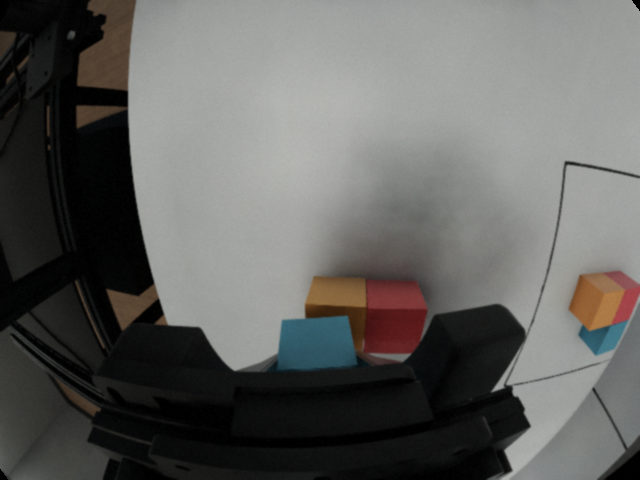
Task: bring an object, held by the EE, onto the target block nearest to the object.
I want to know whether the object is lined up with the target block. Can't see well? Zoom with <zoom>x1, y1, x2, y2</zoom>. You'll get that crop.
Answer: <zoom>250, 260, 400, 410</zoom>
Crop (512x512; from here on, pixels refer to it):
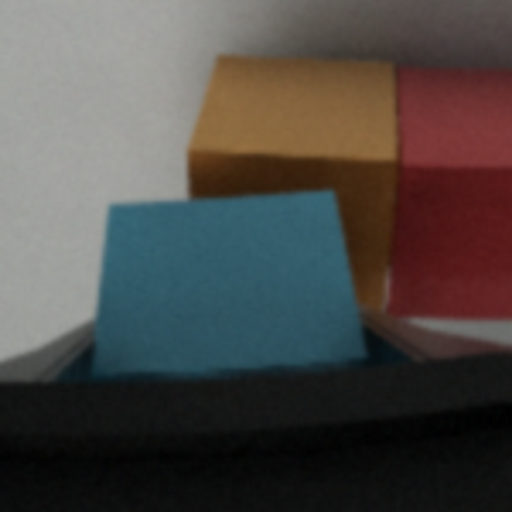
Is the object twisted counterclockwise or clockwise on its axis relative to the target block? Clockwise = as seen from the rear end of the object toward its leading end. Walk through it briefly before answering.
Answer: Across its leading end, its midline runs from [122, 282] to [333, 269]
Matched to the target block, that would run from [121, 279] to [333, 272]
So it's rolled about 2° counterclockwise
=> counterclockwise
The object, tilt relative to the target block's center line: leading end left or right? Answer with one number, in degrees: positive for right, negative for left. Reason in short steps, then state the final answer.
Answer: Leading end at [227, 277]
20 mm back along its center line: [231, 356]
If it were straight, that would be at [211, 351]
The difference has a component of 20.4 px right
At about 5.87 px/mm, that's 20.4 / 5.87 = 3.5 mm
Its rear end leans asin(3.5 / 20) = 10° that way, so its leading end points left
=> -10
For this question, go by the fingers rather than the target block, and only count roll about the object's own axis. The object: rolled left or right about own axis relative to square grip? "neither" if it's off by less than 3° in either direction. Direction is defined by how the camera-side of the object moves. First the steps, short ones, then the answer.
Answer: Across its leading end, its midline runs from [122, 282] to [333, 269]
Square in the fingers, that would run from [122, 280] to [333, 271]
So it's rolled about 1° left
=> neither
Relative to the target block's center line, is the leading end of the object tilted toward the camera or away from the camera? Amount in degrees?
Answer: toward, 2°
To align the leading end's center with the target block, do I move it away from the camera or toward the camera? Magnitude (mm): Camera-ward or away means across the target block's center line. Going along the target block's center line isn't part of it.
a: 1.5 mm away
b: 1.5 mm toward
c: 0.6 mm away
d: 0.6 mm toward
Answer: b
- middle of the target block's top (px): [289, 238]
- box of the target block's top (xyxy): [185, 148, 399, 316]
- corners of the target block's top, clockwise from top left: [185, 148], [399, 160], [383, 316], [192, 303]
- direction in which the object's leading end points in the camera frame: [-0.04, -0.39, 0.92]
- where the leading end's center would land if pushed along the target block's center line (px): [236, 235]
